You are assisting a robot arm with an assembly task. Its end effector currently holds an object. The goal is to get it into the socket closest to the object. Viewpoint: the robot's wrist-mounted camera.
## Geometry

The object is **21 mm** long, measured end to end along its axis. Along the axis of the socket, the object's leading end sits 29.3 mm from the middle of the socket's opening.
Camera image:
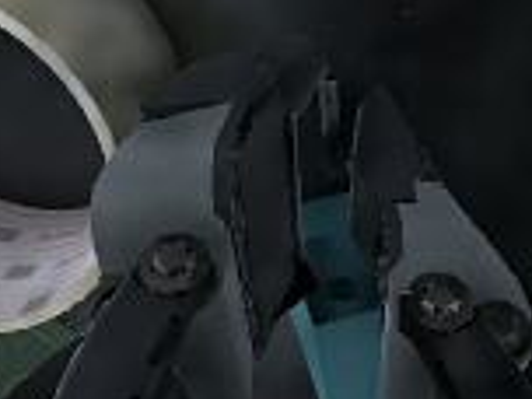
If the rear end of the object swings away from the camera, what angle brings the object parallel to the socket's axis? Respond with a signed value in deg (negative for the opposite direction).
-4
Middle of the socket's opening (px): [342, 288]
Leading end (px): [337, 174]
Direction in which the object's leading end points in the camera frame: [0.11, 0.93, 0.34]
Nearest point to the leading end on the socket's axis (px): [327, 177]
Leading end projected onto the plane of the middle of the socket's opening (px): [352, 285]
